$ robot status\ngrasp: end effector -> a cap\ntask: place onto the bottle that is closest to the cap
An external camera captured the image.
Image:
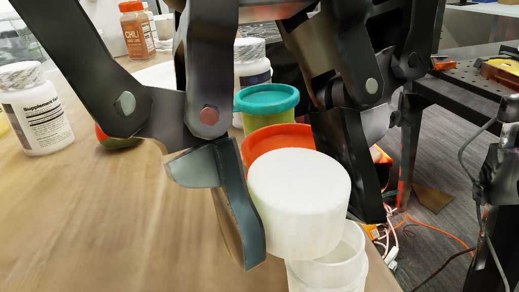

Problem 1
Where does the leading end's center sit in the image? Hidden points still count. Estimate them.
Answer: (294, 220)
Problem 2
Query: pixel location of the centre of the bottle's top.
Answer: (325, 235)
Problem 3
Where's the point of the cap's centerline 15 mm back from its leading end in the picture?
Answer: (297, 186)
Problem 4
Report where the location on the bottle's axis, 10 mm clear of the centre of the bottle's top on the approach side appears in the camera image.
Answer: (326, 215)
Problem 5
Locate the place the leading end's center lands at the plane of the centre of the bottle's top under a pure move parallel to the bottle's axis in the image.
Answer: (296, 257)
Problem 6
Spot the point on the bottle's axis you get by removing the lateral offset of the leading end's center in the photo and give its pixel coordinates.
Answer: (326, 199)
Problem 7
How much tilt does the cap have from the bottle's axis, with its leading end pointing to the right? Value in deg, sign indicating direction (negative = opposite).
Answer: -6.6
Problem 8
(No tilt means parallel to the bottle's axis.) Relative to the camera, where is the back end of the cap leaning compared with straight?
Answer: Toward the camera
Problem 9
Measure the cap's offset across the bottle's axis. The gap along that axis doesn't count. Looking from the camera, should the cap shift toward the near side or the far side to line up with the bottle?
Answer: Far side
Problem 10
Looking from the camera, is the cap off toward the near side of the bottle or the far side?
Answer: Near side
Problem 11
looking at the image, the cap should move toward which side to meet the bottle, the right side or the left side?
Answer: the right side
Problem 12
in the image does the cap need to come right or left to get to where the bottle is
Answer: right
